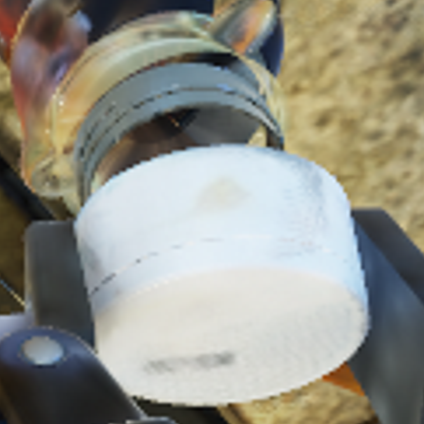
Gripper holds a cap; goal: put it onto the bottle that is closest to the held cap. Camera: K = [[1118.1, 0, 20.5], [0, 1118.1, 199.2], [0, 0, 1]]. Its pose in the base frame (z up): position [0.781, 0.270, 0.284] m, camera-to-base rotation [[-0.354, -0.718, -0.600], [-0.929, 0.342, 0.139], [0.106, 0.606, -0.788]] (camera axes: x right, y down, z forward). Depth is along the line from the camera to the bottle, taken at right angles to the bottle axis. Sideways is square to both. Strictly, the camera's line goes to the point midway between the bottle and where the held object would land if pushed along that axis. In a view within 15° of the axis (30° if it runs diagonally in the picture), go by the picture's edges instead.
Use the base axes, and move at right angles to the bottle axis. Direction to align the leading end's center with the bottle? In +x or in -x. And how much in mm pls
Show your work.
Move right ≈ -0.7 mm, along [0.01, -1.00, 0.00]
Move away from the camera ≈ 2.9 mm, along [-1.00, -0.01, 0.00]
x: -0.7 × 0.01 + 2.9 × -1.0 = -2.9 mm
Answer: 2.9 mm -x
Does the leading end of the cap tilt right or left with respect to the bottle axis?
Right
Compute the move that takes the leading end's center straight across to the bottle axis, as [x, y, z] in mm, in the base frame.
[-2.9, 0.7, 0.0]
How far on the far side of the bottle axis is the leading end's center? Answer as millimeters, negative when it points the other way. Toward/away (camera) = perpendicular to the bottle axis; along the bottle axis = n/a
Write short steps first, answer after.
Leading end at (208, 231), bottle at (187, 189)
Gap along the axis ≈ 14.4 mm
Pushed straight on, it lands at (186, 174)
Its miss has a component of 14.2 px towards the camera
Scale that way ≈ 4.84 px/mm
Offset = 14.2 / 4.84 = 2.9 mm
Answer: -2.9
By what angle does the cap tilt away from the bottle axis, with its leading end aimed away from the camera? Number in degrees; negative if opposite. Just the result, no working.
-13
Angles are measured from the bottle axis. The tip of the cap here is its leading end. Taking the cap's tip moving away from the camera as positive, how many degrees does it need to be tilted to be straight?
13°
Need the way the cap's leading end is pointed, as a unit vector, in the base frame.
[0.23, -0.17, -0.96]
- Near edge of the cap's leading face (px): (172, 151)
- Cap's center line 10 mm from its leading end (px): (217, 288)
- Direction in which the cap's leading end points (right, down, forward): [-0.03, -0.80, 0.60]
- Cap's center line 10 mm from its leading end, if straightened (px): (224, 275)
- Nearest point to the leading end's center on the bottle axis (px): (208, 246)
